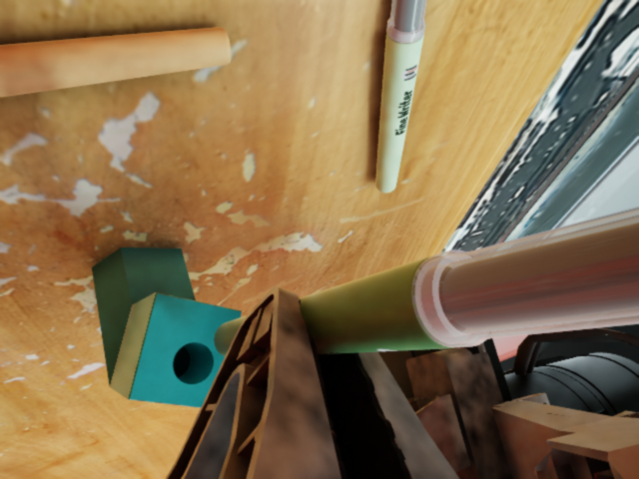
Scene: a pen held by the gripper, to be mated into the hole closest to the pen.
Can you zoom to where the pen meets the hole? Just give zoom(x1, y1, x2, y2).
zoom(150, 280, 290, 420)
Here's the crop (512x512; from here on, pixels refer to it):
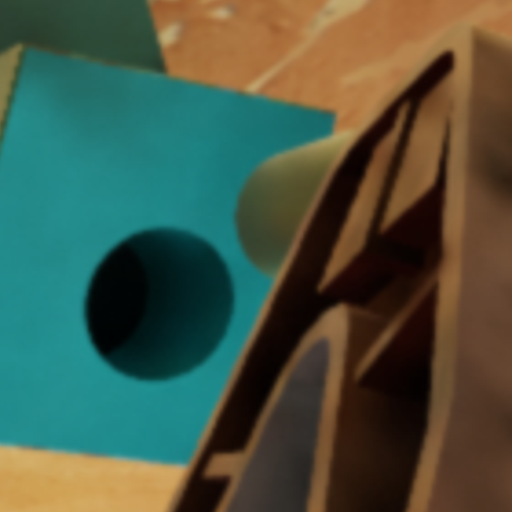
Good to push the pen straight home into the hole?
No. Tilt the pen's rear end 2.7° toward the bottom of the picture, pivoting on its leading end. Shift the pen 7 mm toward the bottom of the picture and 5 mm to the near side. Then slide it straight in.
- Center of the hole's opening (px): [161, 303]
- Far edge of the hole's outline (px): [233, 304]
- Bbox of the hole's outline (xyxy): [85, 227, 233, 381]
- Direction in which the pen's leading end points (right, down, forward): [-0.51, 0.24, 0.83]
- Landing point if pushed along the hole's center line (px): [232, 220]
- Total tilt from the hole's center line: 2.8°
